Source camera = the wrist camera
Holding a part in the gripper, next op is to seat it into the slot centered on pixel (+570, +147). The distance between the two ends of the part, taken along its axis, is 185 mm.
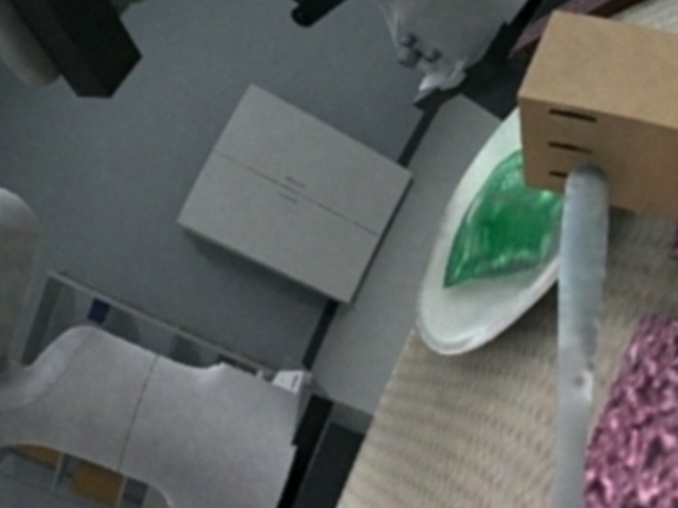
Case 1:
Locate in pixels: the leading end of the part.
(588, 163)
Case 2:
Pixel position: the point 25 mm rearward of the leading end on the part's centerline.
(584, 236)
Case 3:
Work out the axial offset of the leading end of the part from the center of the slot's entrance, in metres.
0.0042
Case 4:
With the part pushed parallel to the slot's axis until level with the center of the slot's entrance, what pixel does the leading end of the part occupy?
(591, 152)
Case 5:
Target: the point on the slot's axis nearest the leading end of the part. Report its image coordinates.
(567, 157)
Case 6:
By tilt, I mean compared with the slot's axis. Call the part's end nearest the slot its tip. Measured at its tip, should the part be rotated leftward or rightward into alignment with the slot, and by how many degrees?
Rightward, 11°
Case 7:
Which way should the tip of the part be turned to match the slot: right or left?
Right
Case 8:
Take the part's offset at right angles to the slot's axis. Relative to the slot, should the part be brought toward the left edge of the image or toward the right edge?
It should be brought toward the left edge.
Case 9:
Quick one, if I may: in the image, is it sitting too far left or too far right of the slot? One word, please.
right
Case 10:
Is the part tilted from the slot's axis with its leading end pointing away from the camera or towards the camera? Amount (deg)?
2° towards
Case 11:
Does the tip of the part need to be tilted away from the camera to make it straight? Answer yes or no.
yes
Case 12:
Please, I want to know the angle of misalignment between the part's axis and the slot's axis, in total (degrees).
11
